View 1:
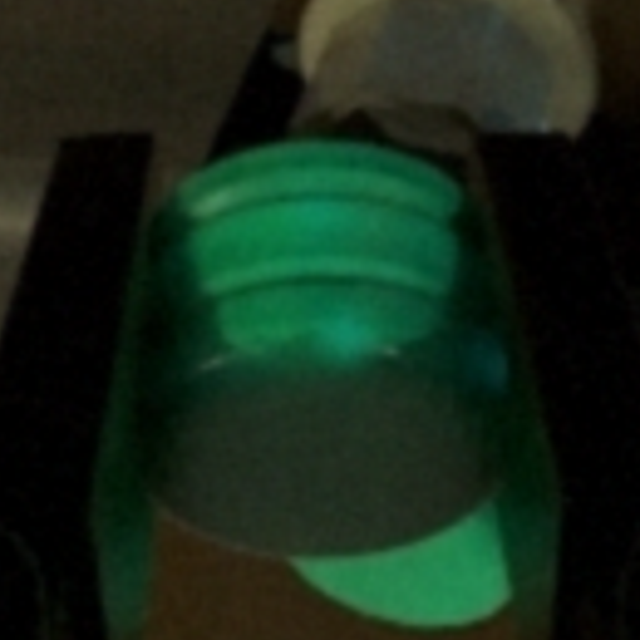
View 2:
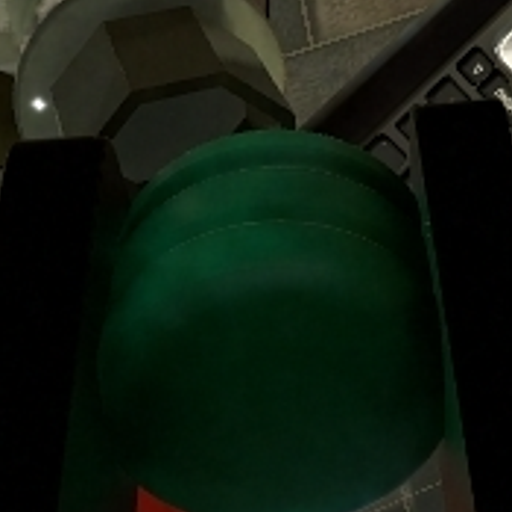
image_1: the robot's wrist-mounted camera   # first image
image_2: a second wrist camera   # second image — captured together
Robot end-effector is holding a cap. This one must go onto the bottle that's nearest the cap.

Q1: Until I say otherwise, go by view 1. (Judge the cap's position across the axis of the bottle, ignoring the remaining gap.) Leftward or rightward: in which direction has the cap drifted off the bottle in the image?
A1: Leftward
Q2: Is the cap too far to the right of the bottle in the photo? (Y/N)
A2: N
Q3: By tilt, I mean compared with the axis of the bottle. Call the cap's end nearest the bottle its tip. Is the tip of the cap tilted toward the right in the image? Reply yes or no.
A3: no
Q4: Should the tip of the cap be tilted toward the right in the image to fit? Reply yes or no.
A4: yes
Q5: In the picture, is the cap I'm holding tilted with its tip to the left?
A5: Yes
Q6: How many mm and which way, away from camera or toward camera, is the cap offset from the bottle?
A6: 1.5 mm toward the camera.
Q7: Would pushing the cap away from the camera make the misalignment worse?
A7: No
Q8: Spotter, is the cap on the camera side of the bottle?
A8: Yes
